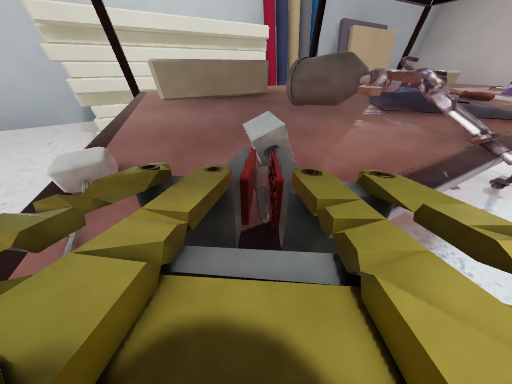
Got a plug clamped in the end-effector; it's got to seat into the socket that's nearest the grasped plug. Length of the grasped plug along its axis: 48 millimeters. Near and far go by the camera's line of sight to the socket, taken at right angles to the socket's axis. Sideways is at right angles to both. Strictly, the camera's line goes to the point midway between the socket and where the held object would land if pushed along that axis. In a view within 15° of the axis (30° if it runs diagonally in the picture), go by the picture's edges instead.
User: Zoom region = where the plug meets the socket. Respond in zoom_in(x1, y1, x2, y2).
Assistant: zoom_in(230, 130, 330, 230)
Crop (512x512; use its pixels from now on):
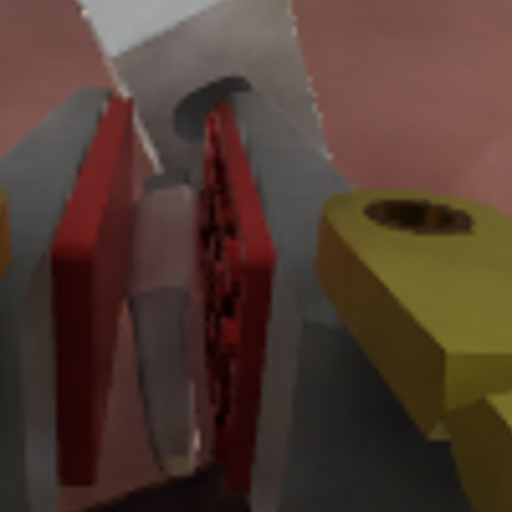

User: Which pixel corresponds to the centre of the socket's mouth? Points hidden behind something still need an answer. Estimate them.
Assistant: (213, 110)

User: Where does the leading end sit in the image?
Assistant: (167, 174)

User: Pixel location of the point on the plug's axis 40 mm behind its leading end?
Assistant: (164, 382)

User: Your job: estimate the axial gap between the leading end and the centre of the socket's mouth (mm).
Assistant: 2.8 mm

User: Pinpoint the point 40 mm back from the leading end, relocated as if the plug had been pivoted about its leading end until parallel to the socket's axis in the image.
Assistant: (258, 346)

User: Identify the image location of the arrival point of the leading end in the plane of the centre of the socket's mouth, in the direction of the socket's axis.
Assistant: (162, 165)

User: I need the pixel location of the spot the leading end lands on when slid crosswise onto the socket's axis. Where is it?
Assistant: (219, 118)

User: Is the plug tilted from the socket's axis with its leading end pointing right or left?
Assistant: right

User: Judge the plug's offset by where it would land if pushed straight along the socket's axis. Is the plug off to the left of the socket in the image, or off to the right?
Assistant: It's off to the left.

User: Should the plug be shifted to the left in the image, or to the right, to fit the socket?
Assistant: It should be shifted to the right.

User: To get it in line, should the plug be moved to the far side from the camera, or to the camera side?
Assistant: To the camera side, 3.3 mm.
